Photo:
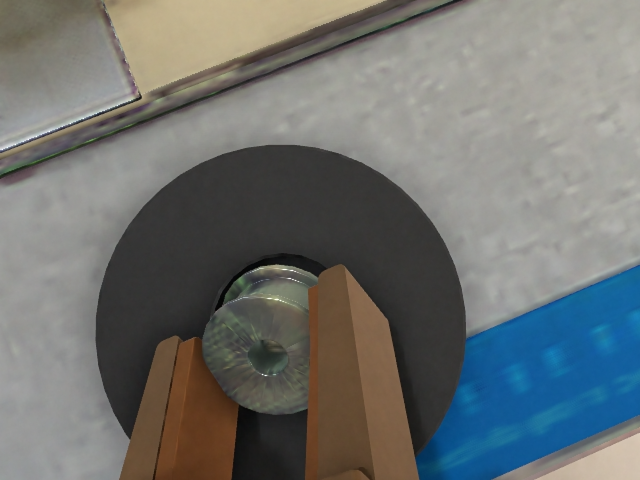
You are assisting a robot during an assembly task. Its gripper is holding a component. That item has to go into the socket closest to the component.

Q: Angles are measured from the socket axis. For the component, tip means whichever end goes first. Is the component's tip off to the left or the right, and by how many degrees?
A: The right, 13°
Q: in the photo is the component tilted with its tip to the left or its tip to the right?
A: right
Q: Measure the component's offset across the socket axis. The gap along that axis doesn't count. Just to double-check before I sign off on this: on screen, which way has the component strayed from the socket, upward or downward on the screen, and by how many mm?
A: Upward, 1 mm
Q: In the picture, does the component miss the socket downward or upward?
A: It misses upward in the picture.
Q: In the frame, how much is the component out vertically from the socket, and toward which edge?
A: 1 mm, toward the top edge
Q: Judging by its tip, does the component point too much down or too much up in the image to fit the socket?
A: up
